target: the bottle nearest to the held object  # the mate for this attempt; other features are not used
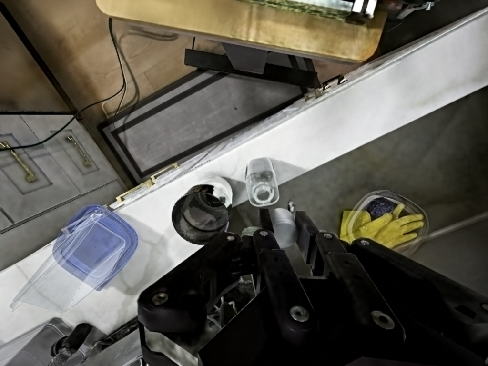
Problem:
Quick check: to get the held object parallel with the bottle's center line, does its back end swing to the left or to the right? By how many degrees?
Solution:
1 degree left
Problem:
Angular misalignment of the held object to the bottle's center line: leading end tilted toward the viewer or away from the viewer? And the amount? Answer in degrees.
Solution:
10 degrees toward
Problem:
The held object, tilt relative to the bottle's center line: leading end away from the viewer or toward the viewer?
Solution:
Toward
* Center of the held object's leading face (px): (278, 220)
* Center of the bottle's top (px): (263, 197)
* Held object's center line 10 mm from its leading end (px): (280, 228)
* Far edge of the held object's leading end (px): (280, 231)
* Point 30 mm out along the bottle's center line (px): (264, 209)
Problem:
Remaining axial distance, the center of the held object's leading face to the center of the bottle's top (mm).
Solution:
Hard to tell from this far: roughly 36 to 60 mm. A closer look would help.
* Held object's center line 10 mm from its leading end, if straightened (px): (280, 226)
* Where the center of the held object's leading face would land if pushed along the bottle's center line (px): (273, 196)
